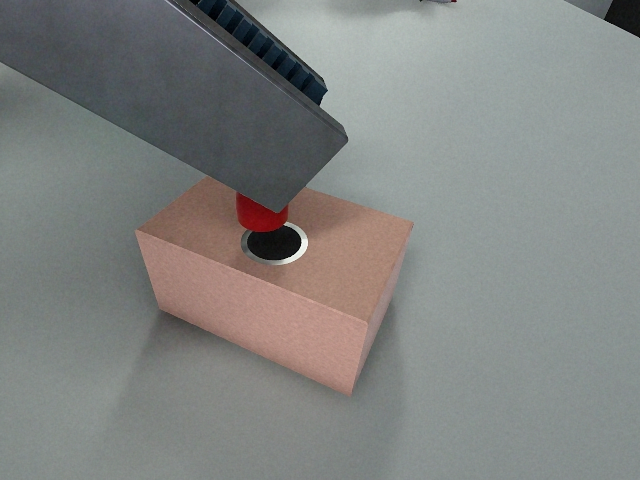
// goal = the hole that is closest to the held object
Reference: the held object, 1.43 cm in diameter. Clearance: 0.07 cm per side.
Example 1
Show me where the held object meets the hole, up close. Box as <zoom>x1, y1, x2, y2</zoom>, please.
<zoom>170, 160, 320, 310</zoom>
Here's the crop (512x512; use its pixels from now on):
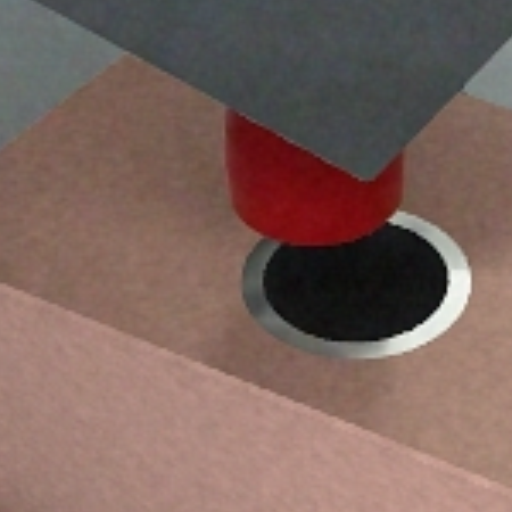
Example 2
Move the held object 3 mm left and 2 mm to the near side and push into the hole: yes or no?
No. That move goes the wrong way. Shift the held object 3 mm right and 2 mm to the near side. Then guide it straight in.
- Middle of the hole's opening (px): (356, 277)
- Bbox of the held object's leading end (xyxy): [228, 136, 405, 247]
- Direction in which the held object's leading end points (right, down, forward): [-0.05, 0.73, 0.68]
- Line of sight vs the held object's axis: 51°
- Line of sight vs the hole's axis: 48°
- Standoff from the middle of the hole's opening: 8 mm
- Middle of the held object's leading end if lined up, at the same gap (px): (356, 203)
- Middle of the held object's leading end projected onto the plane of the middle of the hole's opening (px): (320, 263)
